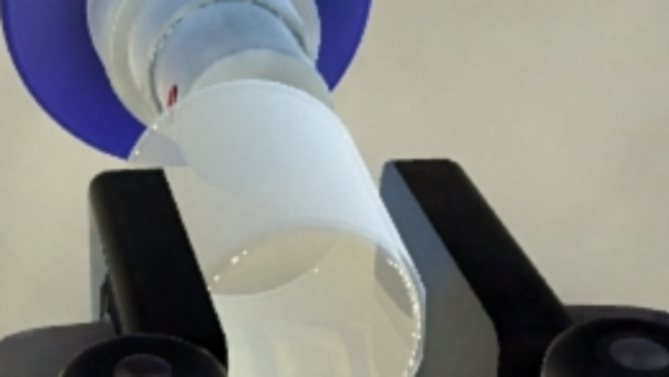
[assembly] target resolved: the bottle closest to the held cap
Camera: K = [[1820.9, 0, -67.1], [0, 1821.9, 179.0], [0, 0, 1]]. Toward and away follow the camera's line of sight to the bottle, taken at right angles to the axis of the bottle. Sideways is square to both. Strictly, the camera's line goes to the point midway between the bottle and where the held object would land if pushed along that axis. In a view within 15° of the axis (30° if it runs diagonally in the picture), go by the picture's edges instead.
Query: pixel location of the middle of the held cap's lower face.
[241, 193]
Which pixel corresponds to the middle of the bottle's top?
[256, 124]
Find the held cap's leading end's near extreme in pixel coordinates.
[192, 92]
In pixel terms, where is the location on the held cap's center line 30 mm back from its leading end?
[302, 330]
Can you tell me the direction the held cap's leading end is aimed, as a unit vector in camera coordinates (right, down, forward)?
[-0.02, -0.39, 0.92]
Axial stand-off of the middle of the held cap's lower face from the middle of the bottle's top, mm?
16.1 mm
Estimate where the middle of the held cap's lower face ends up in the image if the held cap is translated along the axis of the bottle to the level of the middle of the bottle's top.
[216, 137]
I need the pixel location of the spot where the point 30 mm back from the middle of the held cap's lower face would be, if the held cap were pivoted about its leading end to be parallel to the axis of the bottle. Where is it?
[299, 326]
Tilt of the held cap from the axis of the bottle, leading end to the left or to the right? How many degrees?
0°
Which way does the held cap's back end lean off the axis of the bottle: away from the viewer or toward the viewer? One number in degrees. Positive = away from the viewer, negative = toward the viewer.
+1
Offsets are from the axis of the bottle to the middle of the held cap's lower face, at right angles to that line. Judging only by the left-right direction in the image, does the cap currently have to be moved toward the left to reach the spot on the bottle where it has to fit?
No
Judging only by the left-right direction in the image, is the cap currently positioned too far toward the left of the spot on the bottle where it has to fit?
Yes
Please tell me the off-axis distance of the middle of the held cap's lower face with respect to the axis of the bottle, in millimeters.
4.5 mm
